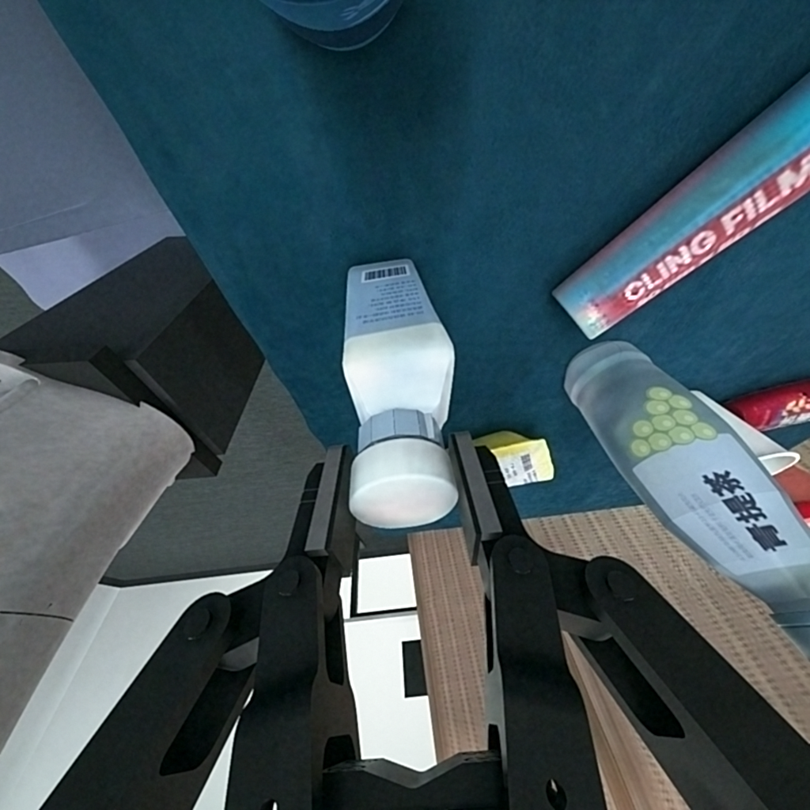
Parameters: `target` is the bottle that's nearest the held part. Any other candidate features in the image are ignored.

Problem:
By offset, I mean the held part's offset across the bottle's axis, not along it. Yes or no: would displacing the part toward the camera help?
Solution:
Yes

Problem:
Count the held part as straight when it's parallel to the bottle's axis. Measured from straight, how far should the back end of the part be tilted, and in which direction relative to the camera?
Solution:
3°, away from the camera

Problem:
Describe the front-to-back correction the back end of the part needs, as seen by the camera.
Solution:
Leaning away from the camera
